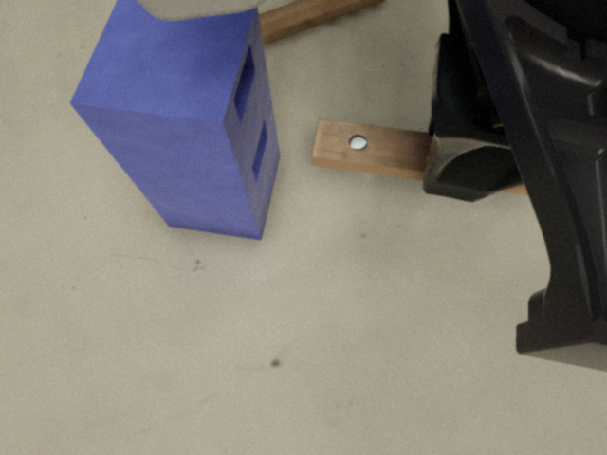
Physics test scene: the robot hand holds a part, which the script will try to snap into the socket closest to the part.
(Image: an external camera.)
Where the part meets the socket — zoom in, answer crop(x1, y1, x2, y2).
crop(210, 0, 480, 270)
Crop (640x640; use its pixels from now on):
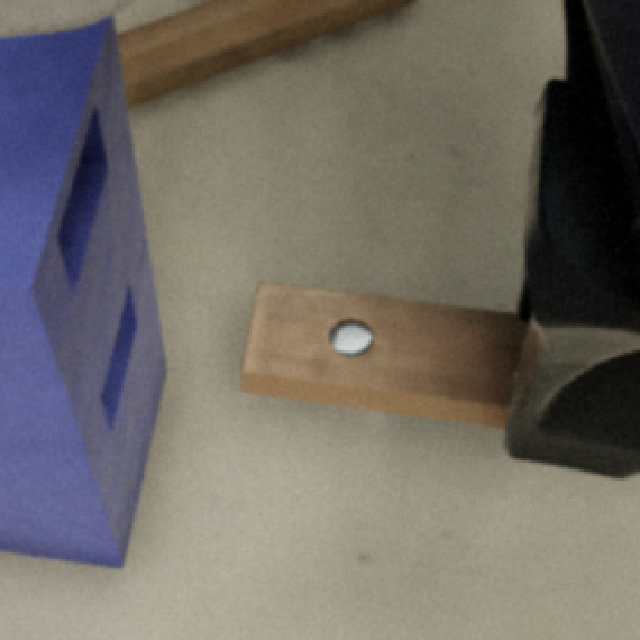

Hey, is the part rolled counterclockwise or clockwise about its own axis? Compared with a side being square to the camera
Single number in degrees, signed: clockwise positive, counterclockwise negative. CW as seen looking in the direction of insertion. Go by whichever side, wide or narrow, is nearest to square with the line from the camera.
32

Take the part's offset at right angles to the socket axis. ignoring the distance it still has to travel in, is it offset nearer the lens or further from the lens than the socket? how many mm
nearer the lens, 5 mm
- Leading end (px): [249, 336]
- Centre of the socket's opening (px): [120, 359]
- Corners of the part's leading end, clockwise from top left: [257, 279], [258, 304], [241, 393], [239, 370]
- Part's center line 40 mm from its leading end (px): [489, 367]
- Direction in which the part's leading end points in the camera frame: [-0.98, -0.15, 0.10]
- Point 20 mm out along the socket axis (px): [231, 374]
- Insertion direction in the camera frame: [-0.98, -0.14, 0.10]
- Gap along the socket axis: 23 mm
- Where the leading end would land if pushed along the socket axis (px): [117, 319]
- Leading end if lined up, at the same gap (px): [247, 376]
